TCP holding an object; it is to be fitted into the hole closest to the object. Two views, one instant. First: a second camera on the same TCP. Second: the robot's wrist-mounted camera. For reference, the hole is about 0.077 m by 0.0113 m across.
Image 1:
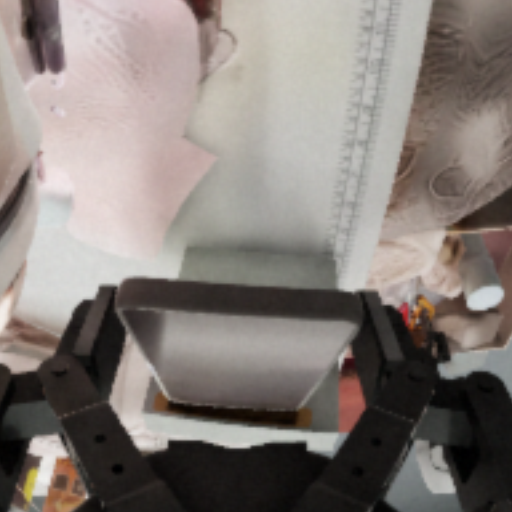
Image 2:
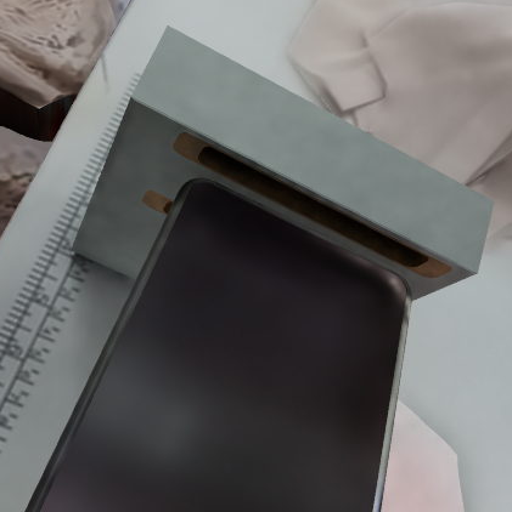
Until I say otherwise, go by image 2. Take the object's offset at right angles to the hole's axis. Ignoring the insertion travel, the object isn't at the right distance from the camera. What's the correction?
Bring it closer to the camera.
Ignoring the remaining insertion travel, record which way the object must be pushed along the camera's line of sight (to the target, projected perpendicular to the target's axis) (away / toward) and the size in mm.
Toward, 4 mm
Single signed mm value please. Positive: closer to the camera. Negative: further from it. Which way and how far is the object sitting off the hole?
-4
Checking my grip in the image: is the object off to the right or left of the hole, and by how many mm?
Left, 2 mm
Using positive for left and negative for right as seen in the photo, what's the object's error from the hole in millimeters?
+2 mm
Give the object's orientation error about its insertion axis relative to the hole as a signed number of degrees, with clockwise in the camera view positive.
-3°
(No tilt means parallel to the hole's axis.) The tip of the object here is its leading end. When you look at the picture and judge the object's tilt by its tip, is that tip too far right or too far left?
The tip is too far left.
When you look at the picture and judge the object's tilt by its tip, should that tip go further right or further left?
The tip should go further right.
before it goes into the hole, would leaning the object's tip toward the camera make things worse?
no
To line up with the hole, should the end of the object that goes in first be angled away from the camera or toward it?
toward
